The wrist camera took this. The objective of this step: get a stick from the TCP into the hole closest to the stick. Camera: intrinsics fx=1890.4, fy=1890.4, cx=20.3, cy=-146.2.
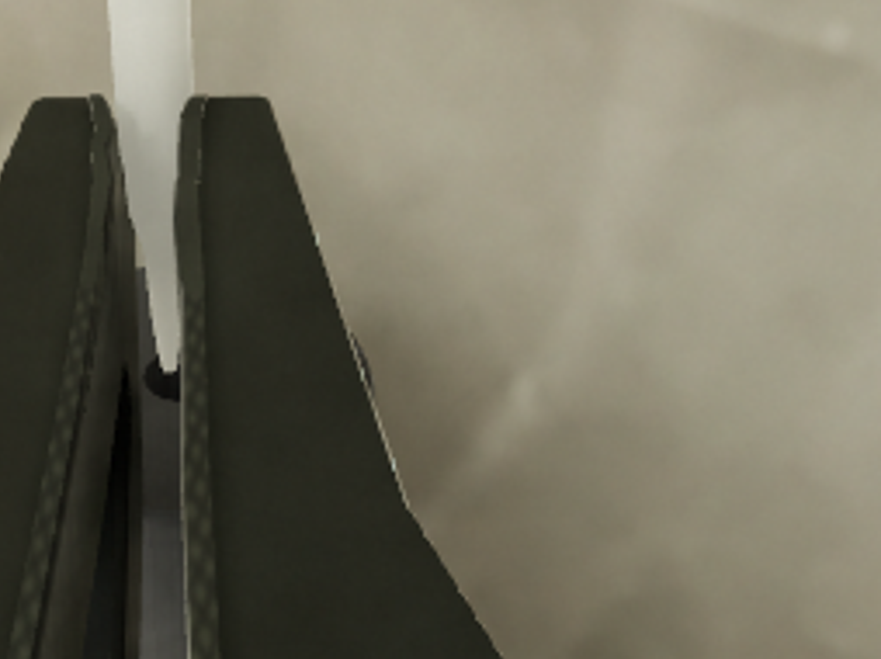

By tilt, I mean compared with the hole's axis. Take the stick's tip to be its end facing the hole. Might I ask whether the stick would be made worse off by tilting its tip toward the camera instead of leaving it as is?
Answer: No

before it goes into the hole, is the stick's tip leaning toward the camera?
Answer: no

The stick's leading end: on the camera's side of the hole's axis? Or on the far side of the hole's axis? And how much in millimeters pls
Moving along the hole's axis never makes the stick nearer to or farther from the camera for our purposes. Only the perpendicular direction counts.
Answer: 9.5 mm to the camera's side

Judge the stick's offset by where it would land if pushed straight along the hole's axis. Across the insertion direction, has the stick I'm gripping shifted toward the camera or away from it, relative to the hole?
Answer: It has shifted toward the camera.

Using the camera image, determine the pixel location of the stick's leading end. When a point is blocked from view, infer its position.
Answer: (169, 369)

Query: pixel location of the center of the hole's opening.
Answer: (181, 376)

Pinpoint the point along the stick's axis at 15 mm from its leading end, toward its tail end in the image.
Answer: (159, 188)

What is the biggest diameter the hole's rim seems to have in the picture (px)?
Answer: 75

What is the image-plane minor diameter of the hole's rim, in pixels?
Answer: 49

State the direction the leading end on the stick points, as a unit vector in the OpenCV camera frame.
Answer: [0.08, 0.87, 0.50]

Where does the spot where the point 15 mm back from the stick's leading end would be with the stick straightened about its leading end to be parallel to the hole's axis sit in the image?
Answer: (162, 171)

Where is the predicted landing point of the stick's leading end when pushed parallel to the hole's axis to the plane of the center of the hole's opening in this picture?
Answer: (173, 469)

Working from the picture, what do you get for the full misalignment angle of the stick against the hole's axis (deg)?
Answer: 7

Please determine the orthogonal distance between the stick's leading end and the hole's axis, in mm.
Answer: 9.5
